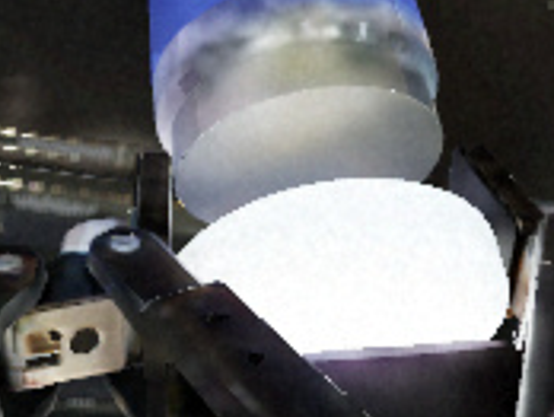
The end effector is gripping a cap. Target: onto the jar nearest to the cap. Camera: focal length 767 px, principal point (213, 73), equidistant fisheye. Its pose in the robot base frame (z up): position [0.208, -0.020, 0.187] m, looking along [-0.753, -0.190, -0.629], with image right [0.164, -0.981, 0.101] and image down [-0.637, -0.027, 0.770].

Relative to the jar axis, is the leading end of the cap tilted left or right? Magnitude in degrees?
right, 1°

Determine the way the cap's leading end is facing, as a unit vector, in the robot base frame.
[-0.18, -0.08, -0.98]

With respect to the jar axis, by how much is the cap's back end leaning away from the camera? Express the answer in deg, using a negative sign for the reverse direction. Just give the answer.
-11

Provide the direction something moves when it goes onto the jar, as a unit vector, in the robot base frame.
[0.00, 0.00, -1.00]

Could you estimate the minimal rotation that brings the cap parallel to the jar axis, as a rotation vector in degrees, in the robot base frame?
[5, -10, 0]

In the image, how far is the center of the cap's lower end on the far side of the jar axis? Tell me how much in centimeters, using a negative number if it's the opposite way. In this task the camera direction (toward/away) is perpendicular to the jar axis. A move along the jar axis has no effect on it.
0.02
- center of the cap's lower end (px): (332, 290)
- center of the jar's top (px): (311, 173)
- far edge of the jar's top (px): (323, 232)
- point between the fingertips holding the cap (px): (309, 180)
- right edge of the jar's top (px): (445, 144)
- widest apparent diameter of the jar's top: 275 px
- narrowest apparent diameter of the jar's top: 140 px
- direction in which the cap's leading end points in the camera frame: [-0.05, -0.64, 0.77]
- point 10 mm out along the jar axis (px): (320, 214)
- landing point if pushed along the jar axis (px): (309, 174)
